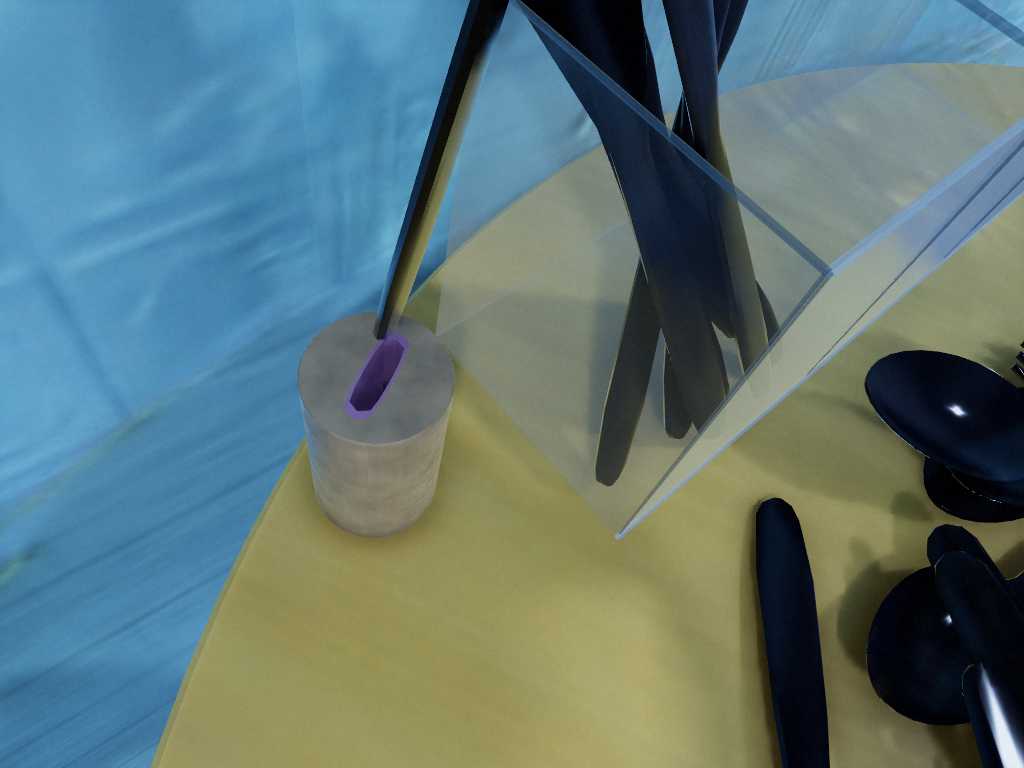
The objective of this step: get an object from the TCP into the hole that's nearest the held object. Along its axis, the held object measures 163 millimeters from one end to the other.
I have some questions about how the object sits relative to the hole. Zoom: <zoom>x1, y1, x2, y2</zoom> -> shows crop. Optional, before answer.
<zoom>160, 40, 570, 450</zoom>
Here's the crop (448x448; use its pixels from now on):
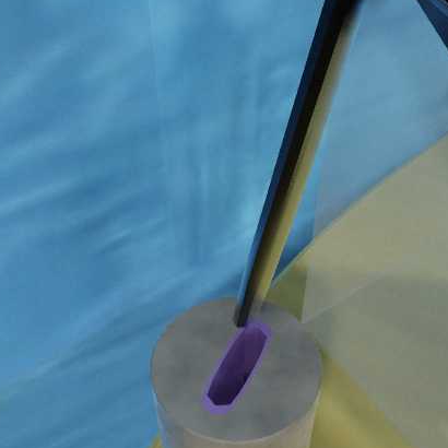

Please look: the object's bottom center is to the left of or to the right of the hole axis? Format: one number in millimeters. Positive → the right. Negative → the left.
1

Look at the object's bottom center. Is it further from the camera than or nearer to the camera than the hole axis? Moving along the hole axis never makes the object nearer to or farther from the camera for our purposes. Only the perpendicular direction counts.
further

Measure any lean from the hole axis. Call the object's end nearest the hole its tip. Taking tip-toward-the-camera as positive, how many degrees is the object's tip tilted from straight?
-3.2 degrees

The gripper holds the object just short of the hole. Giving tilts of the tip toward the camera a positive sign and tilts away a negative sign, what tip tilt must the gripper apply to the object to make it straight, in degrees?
+3.2°

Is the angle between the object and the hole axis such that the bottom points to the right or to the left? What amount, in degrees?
left, 8.2°

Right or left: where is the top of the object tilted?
right
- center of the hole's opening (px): (237, 365)
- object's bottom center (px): (247, 314)
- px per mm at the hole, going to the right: 6.2
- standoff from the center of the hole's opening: 8 mm
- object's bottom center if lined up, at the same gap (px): (238, 340)
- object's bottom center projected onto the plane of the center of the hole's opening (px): (246, 340)
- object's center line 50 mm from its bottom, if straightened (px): (255, 62)
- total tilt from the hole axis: 8.8°
